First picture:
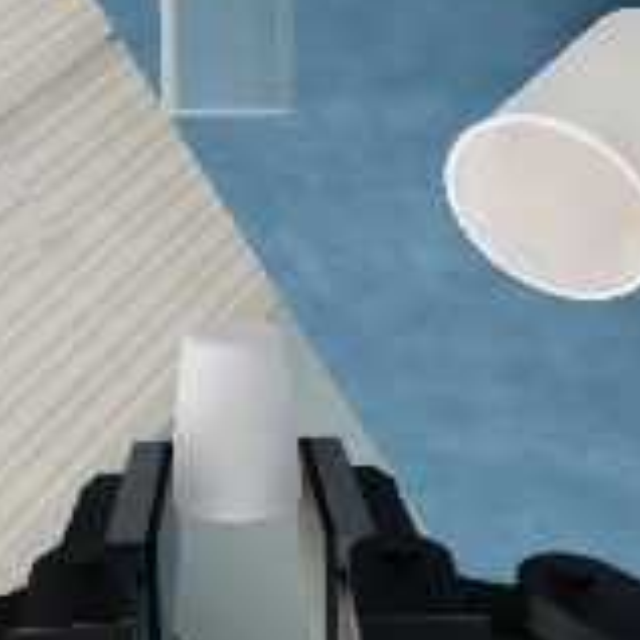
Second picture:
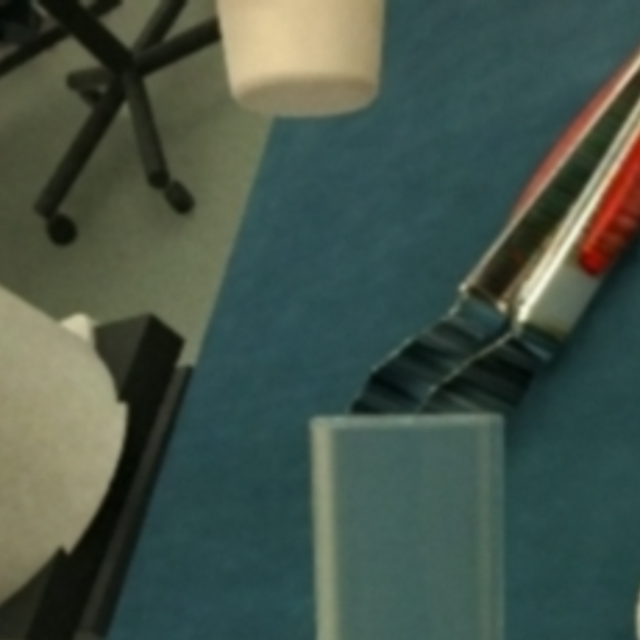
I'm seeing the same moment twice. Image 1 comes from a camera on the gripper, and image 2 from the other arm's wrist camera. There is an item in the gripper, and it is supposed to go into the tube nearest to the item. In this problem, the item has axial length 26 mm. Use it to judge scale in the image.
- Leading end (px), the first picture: (232, 329)
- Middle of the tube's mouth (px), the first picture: (228, 114)
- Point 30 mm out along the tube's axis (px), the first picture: (230, 300)
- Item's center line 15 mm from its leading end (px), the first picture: (234, 424)
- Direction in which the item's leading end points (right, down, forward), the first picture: [-0.02, -0.99, -0.10]
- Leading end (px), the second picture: (305, 100)
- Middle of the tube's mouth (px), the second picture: (406, 415)
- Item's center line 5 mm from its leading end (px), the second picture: (303, 49)
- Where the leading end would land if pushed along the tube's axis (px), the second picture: (315, 416)
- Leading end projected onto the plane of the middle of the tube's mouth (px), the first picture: (230, 116)
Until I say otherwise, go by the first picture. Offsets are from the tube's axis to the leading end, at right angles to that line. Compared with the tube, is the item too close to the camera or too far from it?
Too close
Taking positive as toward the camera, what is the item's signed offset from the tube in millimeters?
+10 mm
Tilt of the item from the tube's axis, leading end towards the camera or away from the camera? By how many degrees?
0.9° away
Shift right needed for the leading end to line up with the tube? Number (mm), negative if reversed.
0
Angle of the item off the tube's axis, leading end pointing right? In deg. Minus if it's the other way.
-0.5
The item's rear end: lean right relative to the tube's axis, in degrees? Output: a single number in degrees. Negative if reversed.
0.5
